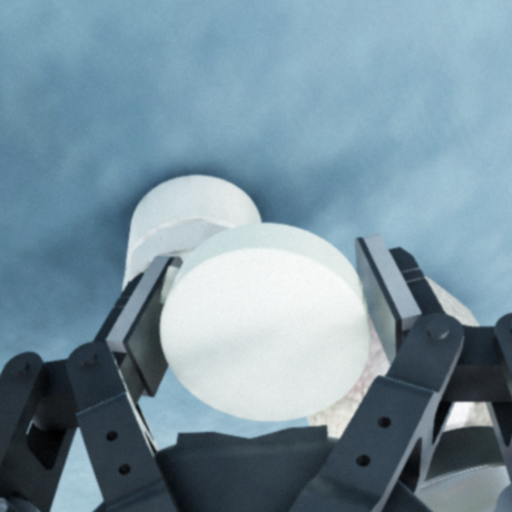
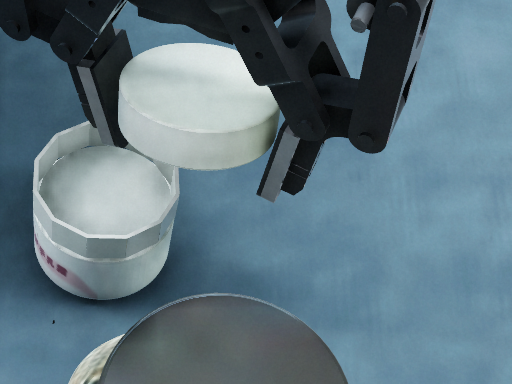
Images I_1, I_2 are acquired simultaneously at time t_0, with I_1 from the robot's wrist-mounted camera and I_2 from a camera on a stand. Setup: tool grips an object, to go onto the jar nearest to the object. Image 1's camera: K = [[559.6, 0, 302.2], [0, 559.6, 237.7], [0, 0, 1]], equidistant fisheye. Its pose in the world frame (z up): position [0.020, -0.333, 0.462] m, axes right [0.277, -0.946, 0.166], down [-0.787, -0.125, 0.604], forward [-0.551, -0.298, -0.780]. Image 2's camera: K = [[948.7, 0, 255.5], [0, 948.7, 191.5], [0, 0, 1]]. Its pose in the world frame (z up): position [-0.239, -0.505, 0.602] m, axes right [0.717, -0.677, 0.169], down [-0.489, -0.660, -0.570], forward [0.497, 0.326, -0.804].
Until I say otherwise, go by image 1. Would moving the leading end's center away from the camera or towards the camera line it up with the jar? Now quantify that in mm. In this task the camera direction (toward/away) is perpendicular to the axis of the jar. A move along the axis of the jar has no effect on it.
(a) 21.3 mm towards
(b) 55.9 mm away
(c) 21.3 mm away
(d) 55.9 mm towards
c
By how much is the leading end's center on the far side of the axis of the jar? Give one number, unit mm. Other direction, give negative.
-21.3
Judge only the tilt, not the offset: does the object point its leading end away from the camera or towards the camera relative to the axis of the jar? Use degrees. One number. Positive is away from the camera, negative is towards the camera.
13
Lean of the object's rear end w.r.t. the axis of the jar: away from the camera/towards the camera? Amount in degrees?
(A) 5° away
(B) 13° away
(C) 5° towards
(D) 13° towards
D
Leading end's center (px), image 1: x=268, y=311
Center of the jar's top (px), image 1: x=198, y=308
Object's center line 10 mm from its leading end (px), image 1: x=265, y=332
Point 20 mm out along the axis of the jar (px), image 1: x=201, y=353
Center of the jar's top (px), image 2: x=107, y=177
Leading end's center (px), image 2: x=197, y=123
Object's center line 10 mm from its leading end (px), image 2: x=200, y=98
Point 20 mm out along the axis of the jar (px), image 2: x=109, y=142
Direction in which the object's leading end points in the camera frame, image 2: [-0.12, 0.78, 0.62]
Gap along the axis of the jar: 25.9 mm
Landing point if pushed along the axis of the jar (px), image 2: x=189, y=168
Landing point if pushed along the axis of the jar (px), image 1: x=258, y=252
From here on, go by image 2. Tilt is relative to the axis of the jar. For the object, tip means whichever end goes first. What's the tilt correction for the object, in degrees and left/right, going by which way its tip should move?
3° left
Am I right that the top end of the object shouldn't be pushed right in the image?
No
